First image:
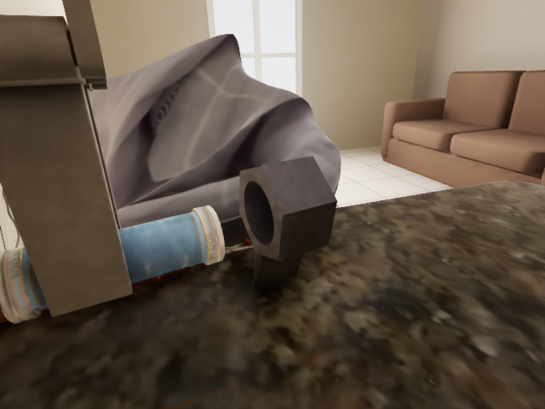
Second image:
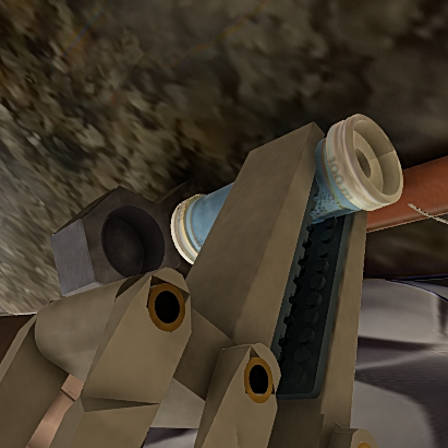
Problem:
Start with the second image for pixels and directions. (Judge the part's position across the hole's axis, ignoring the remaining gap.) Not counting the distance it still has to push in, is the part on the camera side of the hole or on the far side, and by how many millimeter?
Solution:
On the far side, 13.4 mm.

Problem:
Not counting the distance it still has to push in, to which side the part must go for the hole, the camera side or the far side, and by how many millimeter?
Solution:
To the camera side, 13.4 mm.

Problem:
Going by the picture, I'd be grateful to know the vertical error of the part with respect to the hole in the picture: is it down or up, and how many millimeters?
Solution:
Down, 5.3 mm
